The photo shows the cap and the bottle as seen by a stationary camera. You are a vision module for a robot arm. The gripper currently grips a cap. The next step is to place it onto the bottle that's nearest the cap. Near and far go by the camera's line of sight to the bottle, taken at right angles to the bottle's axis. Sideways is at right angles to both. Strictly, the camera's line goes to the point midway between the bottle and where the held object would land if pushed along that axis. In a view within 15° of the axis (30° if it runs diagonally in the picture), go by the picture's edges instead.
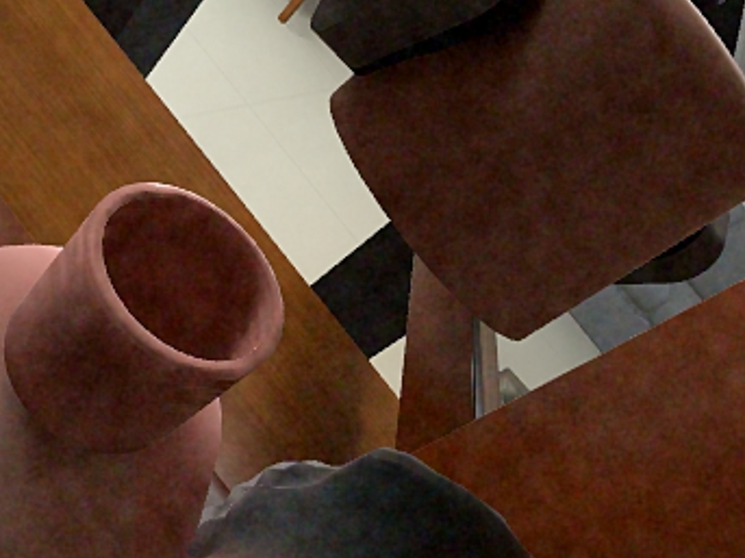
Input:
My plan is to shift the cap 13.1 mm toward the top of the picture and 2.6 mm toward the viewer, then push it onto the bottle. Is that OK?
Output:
No. Swing the cap's tail end 10° toward the viewer, pivoting on its leading end. Then make that move, and push it straight on.
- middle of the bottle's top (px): [195, 273]
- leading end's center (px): [432, 211]
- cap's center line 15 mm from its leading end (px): [548, 122]
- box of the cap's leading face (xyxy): [330, 92, 526, 340]
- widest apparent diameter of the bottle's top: 231 px
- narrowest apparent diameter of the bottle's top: 154 px
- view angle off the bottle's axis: 49°
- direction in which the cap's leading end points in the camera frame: [-0.73, 0.57, 0.37]
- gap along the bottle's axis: 29.8 mm
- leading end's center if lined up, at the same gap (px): [347, 125]
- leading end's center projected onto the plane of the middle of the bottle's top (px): [269, 338]
